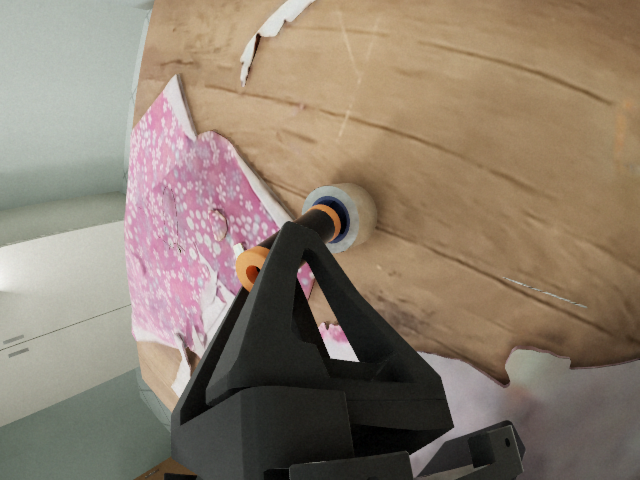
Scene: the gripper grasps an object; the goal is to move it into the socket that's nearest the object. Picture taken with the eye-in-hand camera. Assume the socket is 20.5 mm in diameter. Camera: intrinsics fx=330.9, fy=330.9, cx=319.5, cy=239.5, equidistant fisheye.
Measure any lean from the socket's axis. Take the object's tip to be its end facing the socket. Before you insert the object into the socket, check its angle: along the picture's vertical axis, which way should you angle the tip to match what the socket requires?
Down

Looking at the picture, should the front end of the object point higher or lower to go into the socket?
lower

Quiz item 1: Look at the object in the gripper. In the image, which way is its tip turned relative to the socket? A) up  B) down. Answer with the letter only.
A

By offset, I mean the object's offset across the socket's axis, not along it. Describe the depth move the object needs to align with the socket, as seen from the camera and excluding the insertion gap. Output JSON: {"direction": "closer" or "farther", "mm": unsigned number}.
{"direction": "closer", "mm": 2}

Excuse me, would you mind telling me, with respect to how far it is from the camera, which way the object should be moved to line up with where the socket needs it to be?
Nearer the camera

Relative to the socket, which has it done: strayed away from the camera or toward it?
away

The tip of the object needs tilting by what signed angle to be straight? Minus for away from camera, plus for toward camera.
+4°

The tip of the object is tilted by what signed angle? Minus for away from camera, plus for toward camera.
-4°
